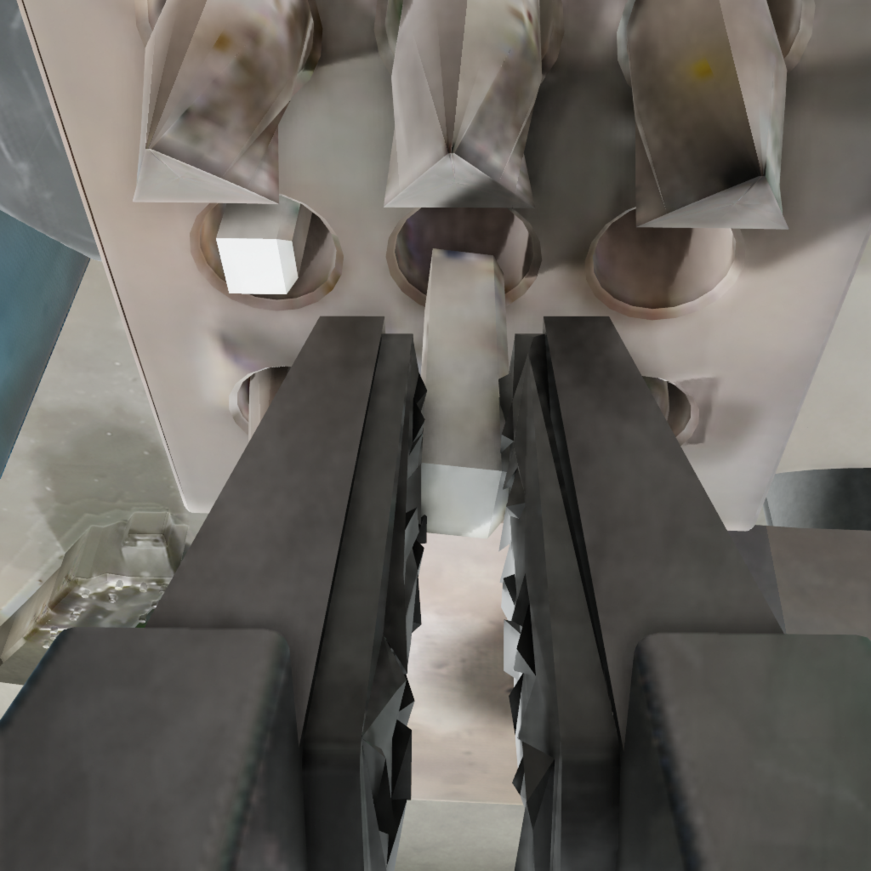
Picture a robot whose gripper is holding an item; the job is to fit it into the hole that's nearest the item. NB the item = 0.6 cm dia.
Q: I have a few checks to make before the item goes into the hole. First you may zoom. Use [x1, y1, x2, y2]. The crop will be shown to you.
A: [100, 70, 610, 580]
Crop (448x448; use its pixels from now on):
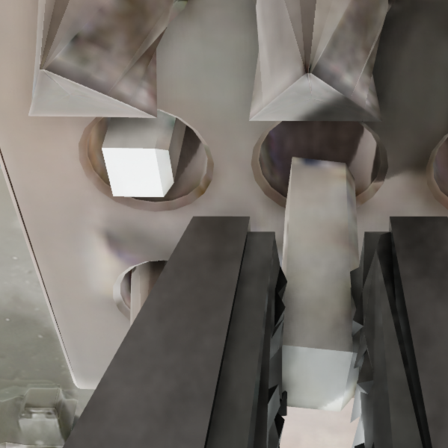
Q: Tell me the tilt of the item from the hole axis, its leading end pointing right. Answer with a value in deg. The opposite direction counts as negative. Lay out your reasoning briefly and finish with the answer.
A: Leading end at (319,188)
20 mm back along its center line: (319,321)
If it were straight, that would be at (311,352)
The difference has a component of 6.2 px right
At about 12.57 px/mm, that's 6.2 / 12.57 = 0.5 mm
Its tail end leans asin(0.5 / 20) = 1° that way, so its leading end points left
Answer: -1
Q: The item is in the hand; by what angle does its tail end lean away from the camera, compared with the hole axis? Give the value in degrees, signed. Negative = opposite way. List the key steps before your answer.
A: Leading end at (319,188)
20 mm back along its center line: (319,321)
If it were straight, that would be at (311,352)
The difference has a component of 28.2 px toward the camera
At about 7.93 px/mm, that's 28.2 / 7.93 = 3.6 mm
Its tail end leans asin(3.6 / 20) = 10° that way, so its leading end points away from the camera
Answer: -10
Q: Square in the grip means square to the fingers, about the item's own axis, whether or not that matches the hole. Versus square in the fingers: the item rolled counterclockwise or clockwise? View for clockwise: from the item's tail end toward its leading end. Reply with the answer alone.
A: clockwise
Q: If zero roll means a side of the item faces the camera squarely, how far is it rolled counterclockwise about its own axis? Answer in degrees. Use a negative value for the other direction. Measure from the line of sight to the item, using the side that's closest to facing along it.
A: -7
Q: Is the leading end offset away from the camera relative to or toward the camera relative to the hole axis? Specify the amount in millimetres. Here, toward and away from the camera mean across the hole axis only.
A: away, 0.5 mm
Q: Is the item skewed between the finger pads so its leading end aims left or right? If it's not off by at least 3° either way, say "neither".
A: neither
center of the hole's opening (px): (319,165)
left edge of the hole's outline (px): (257,162)
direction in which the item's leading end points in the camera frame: [0.02, -0.64, 0.77]
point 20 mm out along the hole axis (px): (310,323)
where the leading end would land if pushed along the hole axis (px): (320,170)
